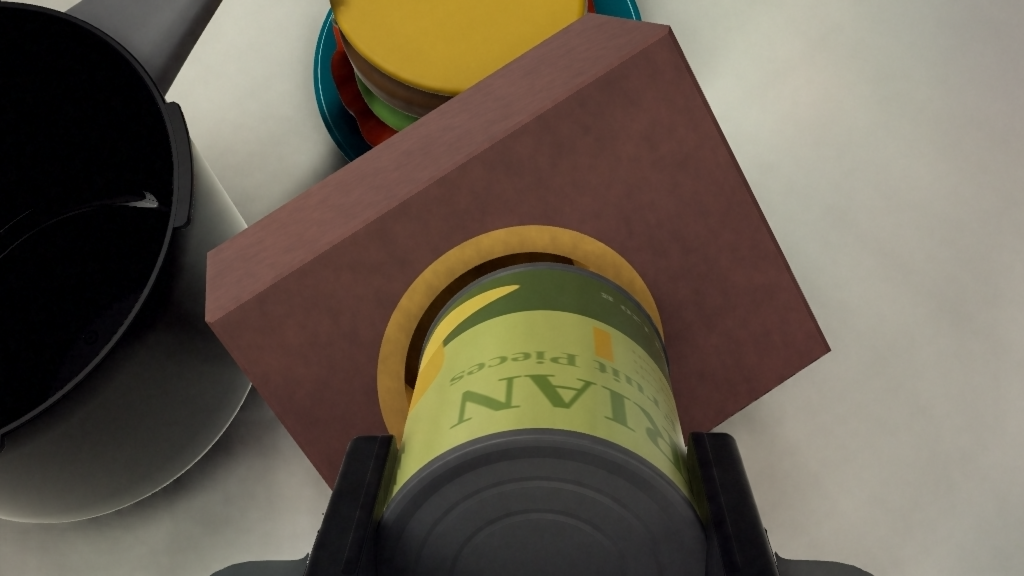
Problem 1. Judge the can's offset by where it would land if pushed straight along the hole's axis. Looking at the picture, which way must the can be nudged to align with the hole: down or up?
Down
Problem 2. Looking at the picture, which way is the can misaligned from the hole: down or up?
Up
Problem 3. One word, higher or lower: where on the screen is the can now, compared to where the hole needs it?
higher
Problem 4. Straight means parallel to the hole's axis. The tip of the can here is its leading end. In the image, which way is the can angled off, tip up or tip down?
Tip up
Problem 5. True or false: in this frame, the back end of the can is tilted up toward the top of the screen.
False
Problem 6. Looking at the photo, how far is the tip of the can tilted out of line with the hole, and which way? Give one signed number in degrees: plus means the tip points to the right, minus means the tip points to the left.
16°
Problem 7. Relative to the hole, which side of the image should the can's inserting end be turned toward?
Left
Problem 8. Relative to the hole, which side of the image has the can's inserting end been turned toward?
Right
